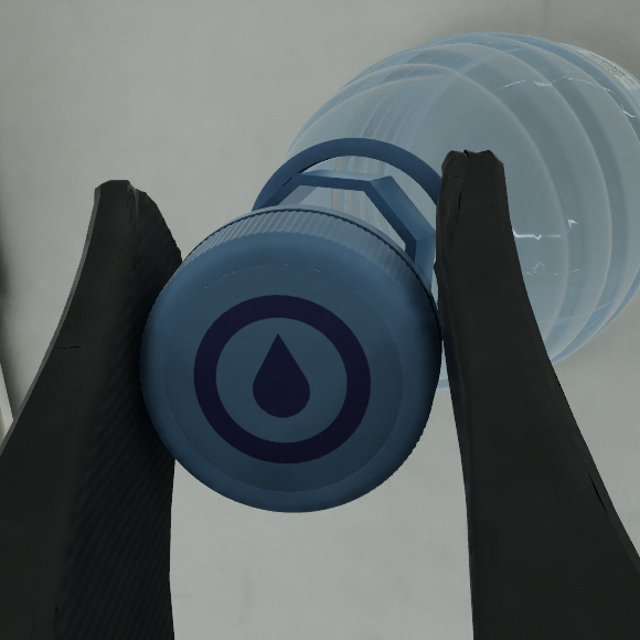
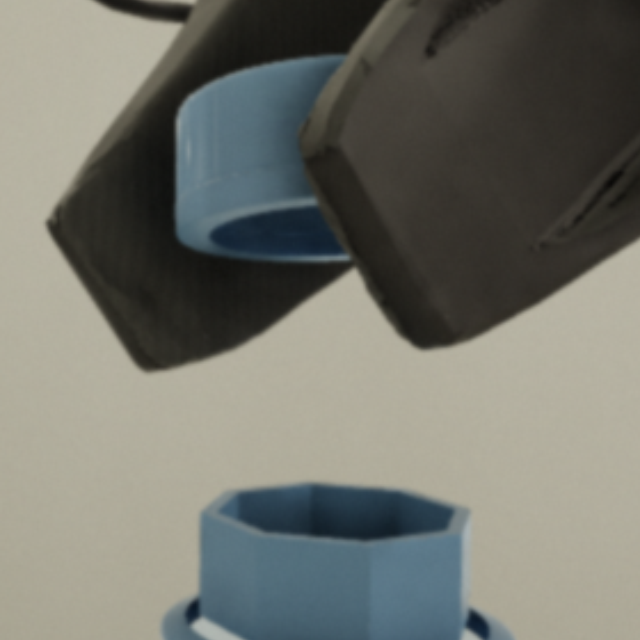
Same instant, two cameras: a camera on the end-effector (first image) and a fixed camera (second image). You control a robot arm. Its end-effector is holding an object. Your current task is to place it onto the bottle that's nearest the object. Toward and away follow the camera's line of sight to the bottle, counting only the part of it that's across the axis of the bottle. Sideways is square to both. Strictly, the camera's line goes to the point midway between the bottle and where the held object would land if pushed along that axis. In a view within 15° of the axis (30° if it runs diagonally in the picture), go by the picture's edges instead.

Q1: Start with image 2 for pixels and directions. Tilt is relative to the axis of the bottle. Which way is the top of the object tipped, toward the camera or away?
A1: away
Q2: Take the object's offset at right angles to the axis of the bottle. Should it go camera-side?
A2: Yes.
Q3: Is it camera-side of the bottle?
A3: No.
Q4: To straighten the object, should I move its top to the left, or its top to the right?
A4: Top to the right
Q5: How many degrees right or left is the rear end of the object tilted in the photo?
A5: 3° left.
